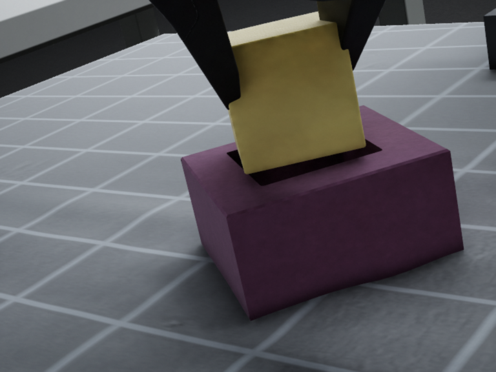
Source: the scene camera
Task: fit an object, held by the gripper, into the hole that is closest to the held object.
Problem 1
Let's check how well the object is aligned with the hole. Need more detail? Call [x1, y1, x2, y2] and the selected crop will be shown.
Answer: [190, 0, 440, 250]
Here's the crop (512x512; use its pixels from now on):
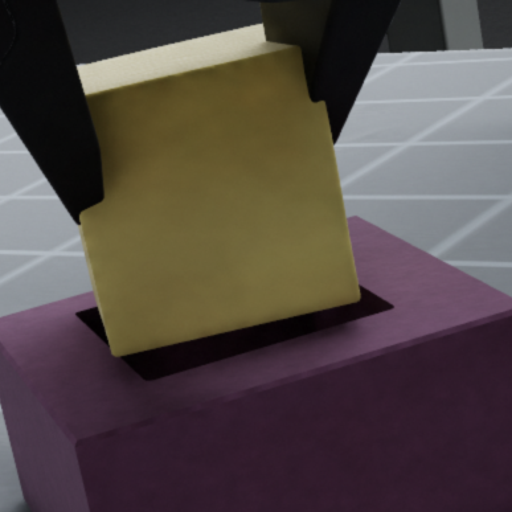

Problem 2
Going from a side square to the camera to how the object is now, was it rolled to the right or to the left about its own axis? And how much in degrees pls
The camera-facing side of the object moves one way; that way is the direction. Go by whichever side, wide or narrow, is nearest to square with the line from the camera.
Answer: right, 4°

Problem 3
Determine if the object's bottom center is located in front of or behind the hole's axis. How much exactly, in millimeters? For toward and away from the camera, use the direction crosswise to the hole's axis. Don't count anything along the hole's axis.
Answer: in front, 0.3 mm

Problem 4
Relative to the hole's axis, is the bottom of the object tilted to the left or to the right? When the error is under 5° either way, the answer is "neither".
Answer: neither

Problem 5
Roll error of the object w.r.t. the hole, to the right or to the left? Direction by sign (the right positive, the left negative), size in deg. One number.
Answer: -11

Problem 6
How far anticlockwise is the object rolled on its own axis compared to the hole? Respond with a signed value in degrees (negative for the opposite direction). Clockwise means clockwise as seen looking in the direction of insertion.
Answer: -11

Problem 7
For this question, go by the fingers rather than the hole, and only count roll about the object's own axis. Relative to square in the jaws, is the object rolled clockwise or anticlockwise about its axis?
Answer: clockwise

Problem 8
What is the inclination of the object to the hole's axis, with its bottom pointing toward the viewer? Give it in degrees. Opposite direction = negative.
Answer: +3

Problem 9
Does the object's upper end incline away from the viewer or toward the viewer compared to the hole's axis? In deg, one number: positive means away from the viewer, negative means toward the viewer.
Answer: +3
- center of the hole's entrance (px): [227, 310]
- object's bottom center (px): [220, 299]
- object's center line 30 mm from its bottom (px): [176, 91]
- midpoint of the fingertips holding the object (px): [205, 159]
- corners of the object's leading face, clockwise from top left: [94, 296], [318, 244], [362, 302], [108, 360]
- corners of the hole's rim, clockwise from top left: [74, 313], [299, 248], [396, 307], [142, 383]
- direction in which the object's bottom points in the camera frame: [0.21, 0.93, 0.29]
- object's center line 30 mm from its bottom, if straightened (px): [178, 92]
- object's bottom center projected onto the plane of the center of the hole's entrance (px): [222, 312]
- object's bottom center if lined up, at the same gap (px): [224, 297]
